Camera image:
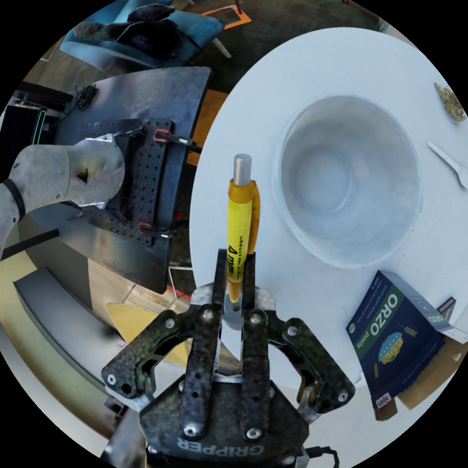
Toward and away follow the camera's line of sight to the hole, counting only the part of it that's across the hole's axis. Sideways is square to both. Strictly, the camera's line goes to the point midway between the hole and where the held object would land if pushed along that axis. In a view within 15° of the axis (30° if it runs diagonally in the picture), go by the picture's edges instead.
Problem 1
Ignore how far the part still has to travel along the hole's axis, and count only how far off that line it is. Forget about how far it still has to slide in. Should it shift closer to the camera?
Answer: Yes

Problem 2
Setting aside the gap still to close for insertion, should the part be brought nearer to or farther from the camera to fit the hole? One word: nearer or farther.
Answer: nearer

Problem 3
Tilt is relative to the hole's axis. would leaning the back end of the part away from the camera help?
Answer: yes

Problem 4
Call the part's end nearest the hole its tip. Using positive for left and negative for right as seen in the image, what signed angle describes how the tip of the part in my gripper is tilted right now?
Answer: 9°

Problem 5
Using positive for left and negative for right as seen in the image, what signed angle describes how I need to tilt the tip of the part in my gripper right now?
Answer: -9°
